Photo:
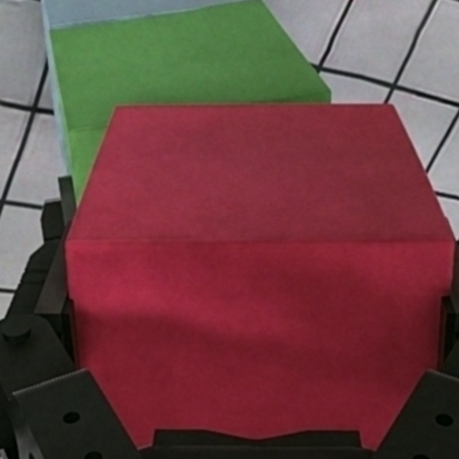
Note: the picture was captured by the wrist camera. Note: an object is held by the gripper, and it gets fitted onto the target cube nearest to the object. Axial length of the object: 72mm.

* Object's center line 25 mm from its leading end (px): (255, 276)
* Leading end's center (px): (254, 228)
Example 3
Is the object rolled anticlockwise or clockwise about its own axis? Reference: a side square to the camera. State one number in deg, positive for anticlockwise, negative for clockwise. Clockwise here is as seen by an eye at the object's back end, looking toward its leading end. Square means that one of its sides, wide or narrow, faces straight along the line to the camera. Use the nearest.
0
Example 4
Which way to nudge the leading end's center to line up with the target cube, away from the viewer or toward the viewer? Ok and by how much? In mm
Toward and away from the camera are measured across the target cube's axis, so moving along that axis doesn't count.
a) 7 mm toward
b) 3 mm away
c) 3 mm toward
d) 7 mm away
b
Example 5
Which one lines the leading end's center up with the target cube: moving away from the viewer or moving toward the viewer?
Away
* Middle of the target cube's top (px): (209, 216)
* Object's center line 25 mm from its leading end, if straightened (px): (282, 288)
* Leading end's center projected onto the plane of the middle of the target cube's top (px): (239, 193)
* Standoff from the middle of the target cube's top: 16 mm
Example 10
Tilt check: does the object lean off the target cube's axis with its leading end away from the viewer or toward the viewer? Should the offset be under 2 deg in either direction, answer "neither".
Away
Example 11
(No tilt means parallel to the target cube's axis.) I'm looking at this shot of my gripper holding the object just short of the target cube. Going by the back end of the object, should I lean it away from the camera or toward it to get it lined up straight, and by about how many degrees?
Away from the camera, 14°
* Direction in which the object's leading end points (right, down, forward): [0.05, -0.34, 0.94]
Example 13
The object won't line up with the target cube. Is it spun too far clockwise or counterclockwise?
It's spun 2° too far clockwise.
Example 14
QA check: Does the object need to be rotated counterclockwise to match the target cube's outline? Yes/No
Yes
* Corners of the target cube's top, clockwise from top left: (67, 130), (334, 89), (329, 289), (95, 334)
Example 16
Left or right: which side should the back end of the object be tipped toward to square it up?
Right
